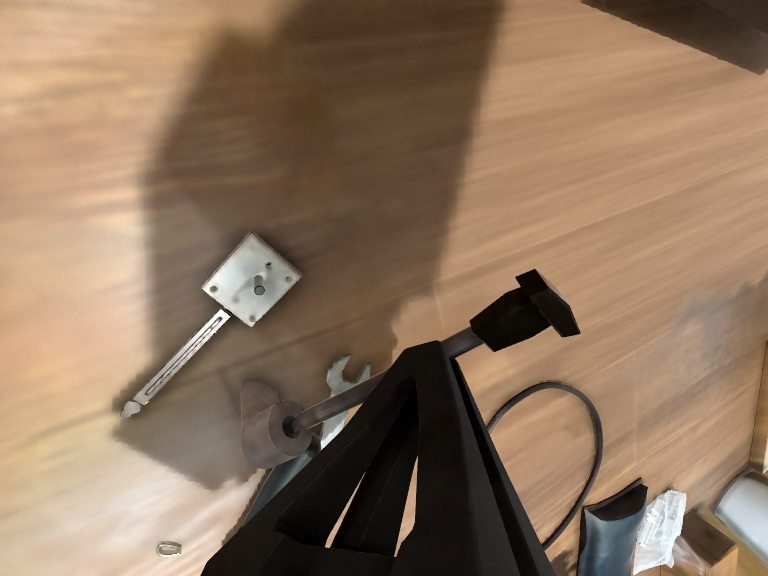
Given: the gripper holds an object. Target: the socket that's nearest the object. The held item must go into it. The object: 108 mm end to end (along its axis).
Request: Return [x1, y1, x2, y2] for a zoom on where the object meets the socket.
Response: [260, 370, 360, 470]
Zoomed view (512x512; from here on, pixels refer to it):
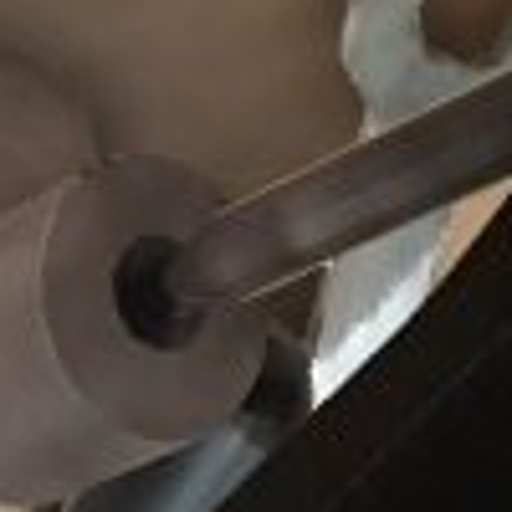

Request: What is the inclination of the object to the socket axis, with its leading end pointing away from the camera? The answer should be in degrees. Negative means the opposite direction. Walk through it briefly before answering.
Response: Leading end at (177, 282)
30 mm back along its center line: (478, 131)
If it were straight, that would be at (455, 144)
The difference has a component of 27.3 px further from the camera
At about 8.95 px/mm, that's 27.3 / 8.95 = 3.1 mm
Its back end leans asin(3.1 / 30) = 6° that way, so its leading end points nearer to the camera
Answer: -6

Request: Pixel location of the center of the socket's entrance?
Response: (161, 291)

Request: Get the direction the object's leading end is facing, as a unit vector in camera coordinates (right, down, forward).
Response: [-0.80, 0.49, 0.33]

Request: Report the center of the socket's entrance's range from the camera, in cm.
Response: 15.1 cm

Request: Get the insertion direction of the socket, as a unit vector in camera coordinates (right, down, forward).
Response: [-0.76, 0.49, 0.42]

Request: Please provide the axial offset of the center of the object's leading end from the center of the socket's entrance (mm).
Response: 2.0

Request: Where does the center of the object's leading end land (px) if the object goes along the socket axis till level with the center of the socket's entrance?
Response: (160, 291)

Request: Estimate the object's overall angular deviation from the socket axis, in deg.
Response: 6
